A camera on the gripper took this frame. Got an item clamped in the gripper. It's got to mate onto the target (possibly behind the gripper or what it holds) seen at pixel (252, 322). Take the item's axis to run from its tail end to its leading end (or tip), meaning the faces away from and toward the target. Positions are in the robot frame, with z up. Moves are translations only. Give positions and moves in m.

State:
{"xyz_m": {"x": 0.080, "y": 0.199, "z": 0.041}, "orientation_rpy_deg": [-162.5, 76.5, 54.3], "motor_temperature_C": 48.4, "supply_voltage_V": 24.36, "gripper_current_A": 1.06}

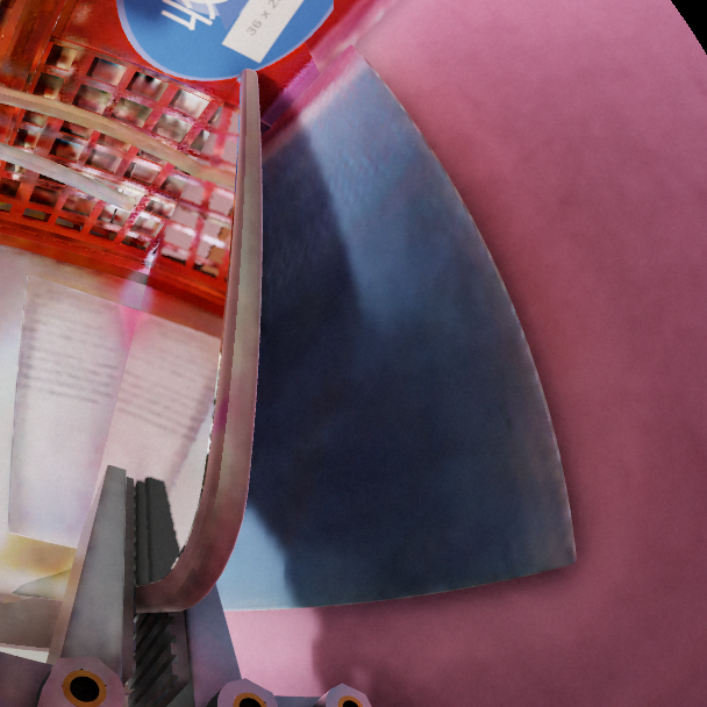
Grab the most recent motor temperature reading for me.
48.4 C
